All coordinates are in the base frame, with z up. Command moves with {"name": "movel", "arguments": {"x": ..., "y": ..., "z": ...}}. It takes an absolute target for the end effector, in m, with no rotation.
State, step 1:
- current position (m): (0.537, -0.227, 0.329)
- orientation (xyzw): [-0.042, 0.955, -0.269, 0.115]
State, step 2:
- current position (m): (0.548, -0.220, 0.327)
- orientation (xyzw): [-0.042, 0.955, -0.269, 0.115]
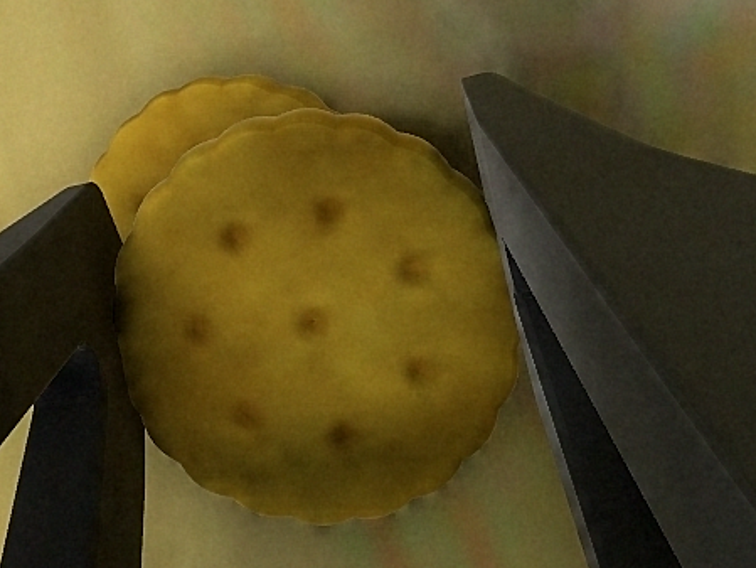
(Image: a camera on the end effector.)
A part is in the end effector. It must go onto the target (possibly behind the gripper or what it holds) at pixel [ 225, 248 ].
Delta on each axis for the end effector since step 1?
(0.011, 0.007, -0.002)
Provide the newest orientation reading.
[-0.042, 0.955, -0.269, 0.115]
